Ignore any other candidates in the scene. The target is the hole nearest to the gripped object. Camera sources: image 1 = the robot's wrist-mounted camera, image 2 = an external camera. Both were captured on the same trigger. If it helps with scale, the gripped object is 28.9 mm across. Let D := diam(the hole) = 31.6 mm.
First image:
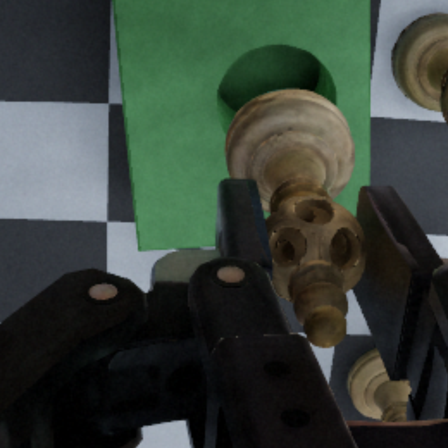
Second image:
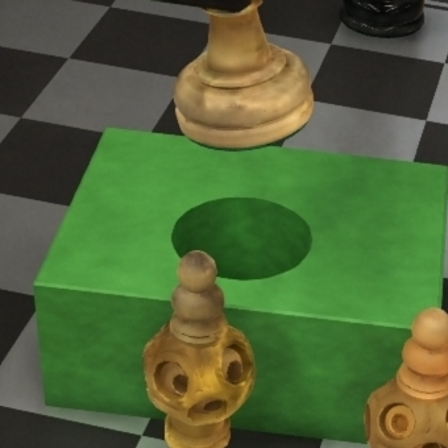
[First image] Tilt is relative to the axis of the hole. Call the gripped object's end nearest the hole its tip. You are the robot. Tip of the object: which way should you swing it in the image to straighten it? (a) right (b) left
b
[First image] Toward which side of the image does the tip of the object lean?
Right
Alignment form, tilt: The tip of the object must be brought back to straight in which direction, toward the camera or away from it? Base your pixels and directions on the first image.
The tip must be brought back 8° away from the camera.
